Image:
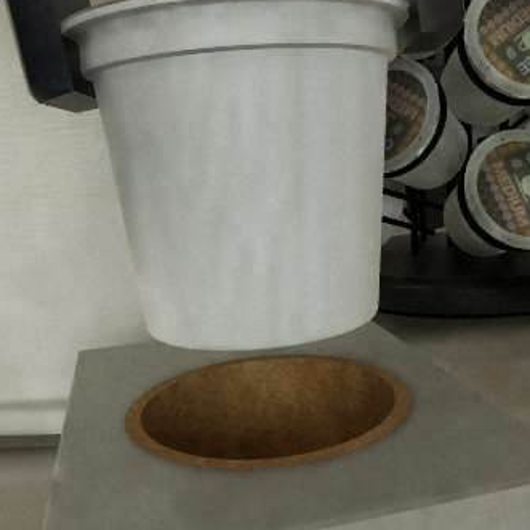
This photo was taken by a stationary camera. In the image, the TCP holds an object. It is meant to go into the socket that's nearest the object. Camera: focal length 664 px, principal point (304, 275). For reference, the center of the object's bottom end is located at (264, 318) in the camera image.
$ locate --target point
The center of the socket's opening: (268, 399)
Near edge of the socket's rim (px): (273, 458)
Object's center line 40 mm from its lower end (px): (241, 60)
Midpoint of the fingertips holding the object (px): (252, 91)
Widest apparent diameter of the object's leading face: 231 px
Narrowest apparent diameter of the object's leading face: 56 px
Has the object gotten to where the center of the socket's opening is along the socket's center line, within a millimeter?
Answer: No
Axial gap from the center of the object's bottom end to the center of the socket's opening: 16 mm
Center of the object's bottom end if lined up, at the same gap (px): (262, 311)
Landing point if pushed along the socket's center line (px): (271, 410)
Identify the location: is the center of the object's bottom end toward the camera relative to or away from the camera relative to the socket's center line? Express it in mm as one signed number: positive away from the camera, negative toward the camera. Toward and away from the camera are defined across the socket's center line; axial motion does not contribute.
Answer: -5
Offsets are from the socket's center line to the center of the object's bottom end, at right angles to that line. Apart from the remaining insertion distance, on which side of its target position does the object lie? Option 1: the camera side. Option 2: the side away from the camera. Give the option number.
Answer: 1
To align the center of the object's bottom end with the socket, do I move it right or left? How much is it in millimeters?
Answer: 0 mm
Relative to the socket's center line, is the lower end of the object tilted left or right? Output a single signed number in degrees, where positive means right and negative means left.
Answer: +1
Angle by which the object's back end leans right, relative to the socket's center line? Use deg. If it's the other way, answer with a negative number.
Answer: -1
